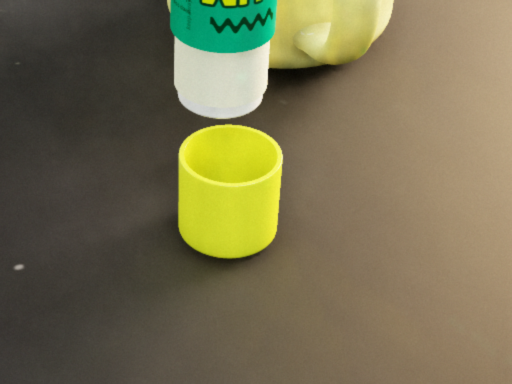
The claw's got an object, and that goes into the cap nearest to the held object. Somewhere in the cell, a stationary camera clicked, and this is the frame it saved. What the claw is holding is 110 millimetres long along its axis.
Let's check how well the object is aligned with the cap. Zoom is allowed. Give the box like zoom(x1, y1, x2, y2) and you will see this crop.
zoom(120, 0, 360, 240)
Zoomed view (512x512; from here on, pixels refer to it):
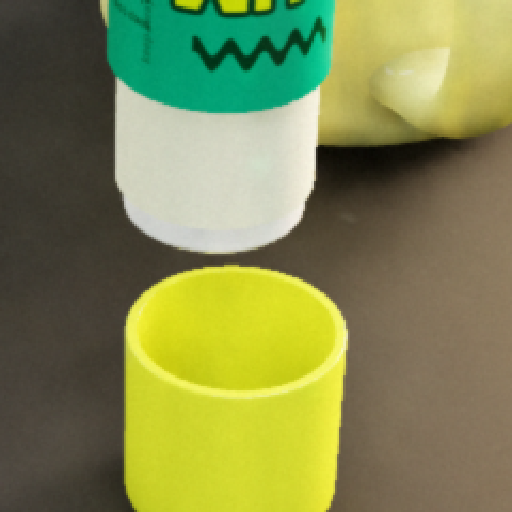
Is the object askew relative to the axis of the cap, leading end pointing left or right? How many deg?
0°
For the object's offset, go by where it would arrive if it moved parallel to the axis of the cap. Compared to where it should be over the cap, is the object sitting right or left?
left
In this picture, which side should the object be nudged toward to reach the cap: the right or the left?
It should be nudged toward the right.
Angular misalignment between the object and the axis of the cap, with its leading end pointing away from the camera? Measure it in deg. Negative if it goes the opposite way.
-1
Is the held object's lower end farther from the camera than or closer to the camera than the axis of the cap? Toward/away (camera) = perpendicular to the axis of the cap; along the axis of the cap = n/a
Farther
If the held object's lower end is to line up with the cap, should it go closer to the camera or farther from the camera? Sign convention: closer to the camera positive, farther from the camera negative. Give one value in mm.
8
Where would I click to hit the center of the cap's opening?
(236, 329)
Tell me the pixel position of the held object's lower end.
(213, 205)
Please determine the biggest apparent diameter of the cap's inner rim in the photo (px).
197 px
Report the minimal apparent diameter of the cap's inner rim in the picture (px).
117 px
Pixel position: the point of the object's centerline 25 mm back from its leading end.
(219, 46)
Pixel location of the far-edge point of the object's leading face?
(215, 157)
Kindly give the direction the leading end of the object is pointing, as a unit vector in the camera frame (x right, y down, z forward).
[-0.05, 0.80, 0.60]
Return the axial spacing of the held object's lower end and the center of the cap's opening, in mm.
15 mm
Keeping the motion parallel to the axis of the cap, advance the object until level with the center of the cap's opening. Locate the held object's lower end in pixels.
(210, 296)
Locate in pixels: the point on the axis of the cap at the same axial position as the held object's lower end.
(240, 238)
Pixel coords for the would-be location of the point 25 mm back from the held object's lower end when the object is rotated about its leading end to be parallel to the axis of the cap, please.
(219, 47)
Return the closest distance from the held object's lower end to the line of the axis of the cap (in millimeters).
9 mm
